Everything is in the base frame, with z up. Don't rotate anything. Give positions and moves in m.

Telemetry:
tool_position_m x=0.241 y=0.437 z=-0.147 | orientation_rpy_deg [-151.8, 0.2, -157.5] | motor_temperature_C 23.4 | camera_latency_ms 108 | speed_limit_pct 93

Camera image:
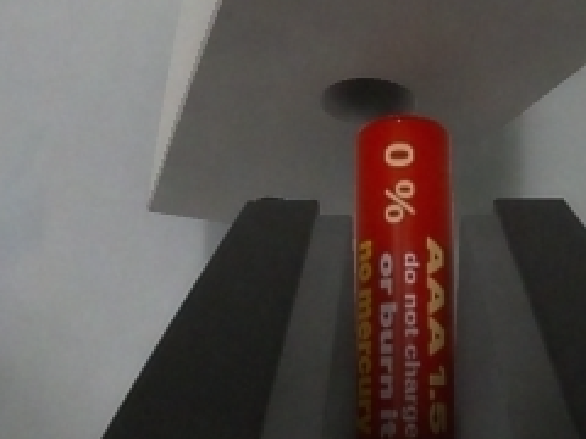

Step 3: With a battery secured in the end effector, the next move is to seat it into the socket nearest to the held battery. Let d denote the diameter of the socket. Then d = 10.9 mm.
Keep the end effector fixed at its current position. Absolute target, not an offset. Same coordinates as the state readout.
x=0.241 y=0.437 z=-0.147
